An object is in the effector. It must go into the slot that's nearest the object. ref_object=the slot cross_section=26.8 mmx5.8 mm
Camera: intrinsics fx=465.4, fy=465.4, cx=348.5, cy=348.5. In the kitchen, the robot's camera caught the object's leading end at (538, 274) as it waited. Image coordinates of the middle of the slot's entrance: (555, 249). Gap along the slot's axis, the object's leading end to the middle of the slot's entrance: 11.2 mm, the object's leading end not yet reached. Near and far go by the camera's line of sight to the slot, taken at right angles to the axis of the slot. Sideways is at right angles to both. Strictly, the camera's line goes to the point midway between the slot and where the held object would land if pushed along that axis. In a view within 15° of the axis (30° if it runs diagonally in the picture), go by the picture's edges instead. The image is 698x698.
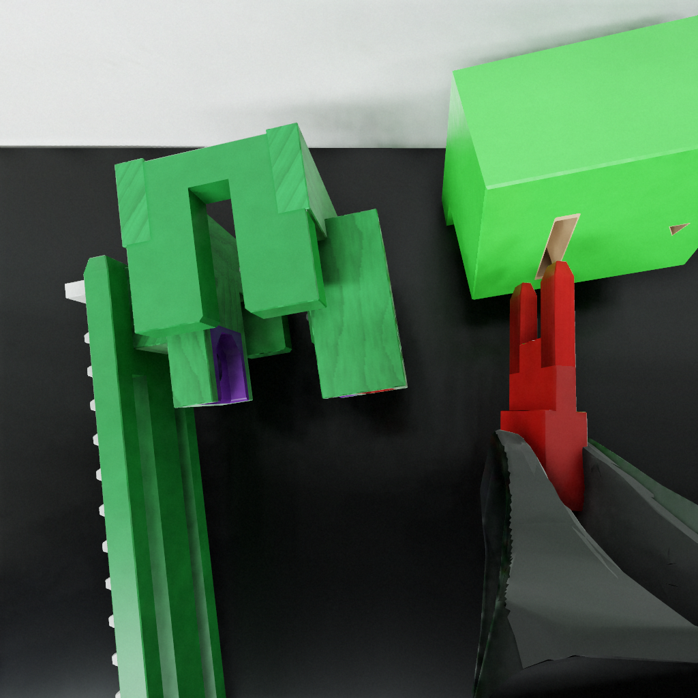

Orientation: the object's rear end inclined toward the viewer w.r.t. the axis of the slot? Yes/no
no
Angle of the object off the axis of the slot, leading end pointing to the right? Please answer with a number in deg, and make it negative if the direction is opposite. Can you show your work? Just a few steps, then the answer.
Leading end at (538, 274)
30 mm back along its center line: (539, 387)
If it were straight, that would be at (572, 379)
The difference has a component of 35.2 px to the left
At about 4.35 px/mm, that's 35.2 / 4.35 = 8.1 mm
Its rear end leans asin(8.1 / 30) = 16° that way, so its leading end points to the right
Final answer: 16
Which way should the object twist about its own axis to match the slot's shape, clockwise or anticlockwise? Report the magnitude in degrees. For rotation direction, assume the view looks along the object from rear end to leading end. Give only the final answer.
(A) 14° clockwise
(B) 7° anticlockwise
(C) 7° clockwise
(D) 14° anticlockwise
D
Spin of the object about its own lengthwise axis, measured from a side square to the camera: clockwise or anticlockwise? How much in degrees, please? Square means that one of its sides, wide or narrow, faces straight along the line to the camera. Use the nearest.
clockwise, 26°
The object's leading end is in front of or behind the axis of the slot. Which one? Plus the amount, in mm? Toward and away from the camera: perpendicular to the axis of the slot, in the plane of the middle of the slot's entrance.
in front, 9.3 mm
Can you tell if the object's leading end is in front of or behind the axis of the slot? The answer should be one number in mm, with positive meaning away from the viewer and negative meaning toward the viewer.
-9.3
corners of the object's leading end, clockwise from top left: (513, 286), (555, 259), (569, 260), (524, 287)
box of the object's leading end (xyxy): [513, 259, 569, 287]
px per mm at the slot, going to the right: 3.9
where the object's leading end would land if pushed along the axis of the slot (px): (527, 241)
